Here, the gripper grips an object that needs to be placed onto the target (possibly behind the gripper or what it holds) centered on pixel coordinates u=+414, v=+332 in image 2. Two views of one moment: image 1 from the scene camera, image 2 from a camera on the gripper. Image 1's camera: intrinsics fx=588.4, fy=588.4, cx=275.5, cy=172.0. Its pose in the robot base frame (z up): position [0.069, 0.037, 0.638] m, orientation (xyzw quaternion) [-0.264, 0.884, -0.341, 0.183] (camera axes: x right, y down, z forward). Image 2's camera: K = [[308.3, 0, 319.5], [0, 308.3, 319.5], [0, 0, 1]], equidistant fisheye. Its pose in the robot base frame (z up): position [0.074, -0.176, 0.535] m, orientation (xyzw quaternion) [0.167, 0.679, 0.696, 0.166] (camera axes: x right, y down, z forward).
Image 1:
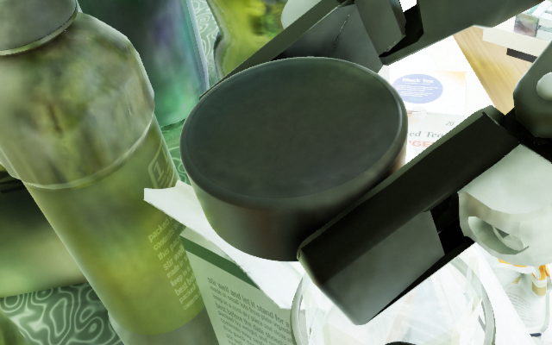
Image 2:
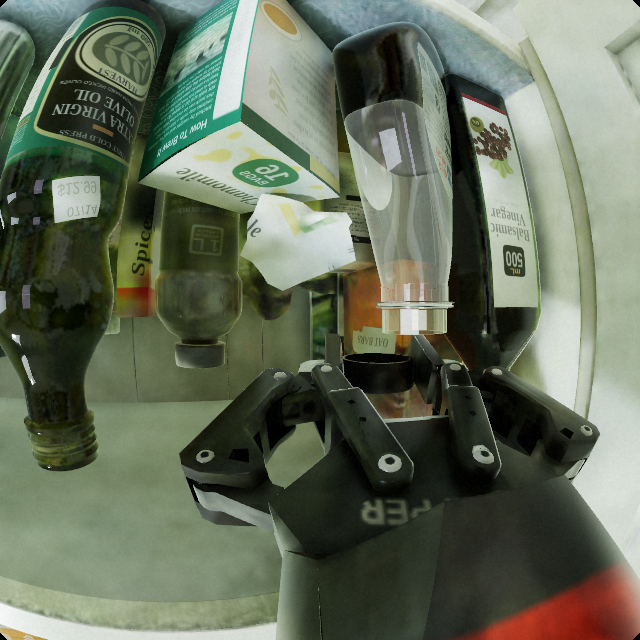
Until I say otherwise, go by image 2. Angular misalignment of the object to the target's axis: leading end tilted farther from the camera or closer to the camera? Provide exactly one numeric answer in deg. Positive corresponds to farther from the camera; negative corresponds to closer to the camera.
-0.6

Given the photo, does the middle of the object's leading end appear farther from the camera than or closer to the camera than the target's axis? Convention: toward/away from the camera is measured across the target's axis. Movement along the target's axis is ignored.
Farther

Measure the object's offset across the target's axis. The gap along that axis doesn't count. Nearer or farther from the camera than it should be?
farther
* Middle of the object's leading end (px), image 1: (301, 181)
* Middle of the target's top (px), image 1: (389, 272)
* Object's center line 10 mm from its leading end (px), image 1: (294, 143)
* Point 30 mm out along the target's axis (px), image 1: (387, 157)
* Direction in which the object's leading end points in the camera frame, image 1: [0.15, 0.69, 0.70]
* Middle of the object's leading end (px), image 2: (377, 357)
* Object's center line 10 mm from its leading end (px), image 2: (376, 375)
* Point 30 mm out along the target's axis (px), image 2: (413, 390)
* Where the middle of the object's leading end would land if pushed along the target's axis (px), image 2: (377, 332)
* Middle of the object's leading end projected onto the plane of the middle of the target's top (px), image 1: (308, 225)
